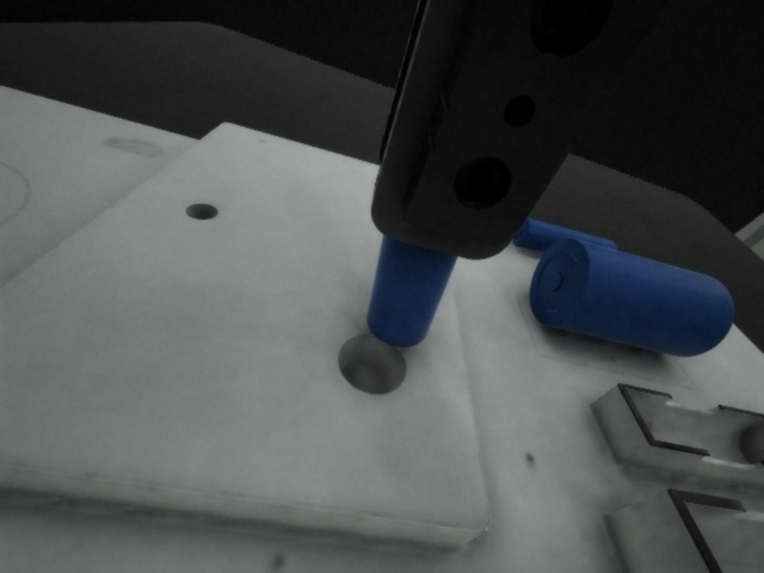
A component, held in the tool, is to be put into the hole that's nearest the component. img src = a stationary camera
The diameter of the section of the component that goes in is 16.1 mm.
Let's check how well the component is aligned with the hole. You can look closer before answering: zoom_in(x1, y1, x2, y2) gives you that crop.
zoom_in(280, 230, 480, 430)
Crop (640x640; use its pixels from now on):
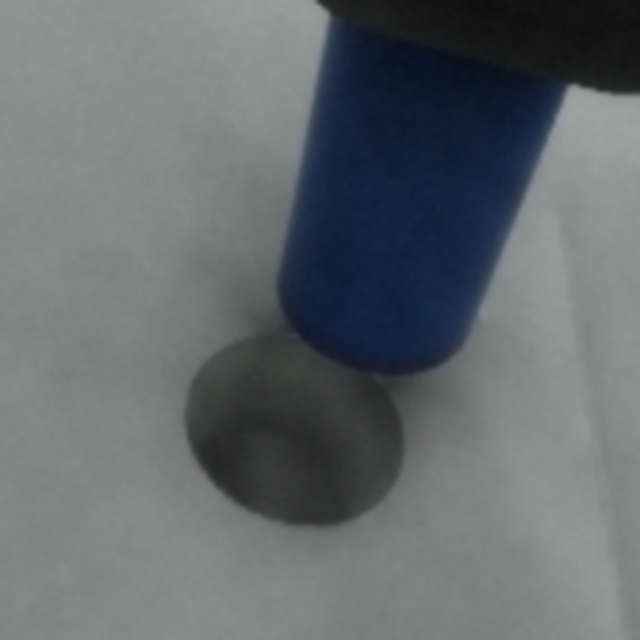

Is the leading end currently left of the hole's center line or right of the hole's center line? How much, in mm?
Right, 1.7 mm

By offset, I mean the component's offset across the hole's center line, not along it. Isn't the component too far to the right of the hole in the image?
Yes

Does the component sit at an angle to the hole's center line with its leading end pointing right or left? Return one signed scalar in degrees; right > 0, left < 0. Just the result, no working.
5

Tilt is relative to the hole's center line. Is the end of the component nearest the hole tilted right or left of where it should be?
right

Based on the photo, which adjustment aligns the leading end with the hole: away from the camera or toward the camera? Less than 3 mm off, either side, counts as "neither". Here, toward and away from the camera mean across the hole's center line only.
Toward

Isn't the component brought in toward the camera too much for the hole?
No

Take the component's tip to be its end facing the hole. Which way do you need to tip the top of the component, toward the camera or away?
away

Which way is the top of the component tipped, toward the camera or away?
toward

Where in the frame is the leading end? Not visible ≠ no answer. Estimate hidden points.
[375, 298]

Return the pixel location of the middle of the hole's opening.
[297, 422]

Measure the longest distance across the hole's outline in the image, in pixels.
222 px

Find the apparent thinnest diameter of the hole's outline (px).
181 px

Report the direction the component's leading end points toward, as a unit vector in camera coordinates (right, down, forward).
[-0.16, 0.73, 0.66]

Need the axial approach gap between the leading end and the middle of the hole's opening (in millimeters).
4.6 mm

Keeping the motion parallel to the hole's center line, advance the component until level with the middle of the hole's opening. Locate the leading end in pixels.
[359, 334]

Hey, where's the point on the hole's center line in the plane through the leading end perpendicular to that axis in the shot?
[312, 386]
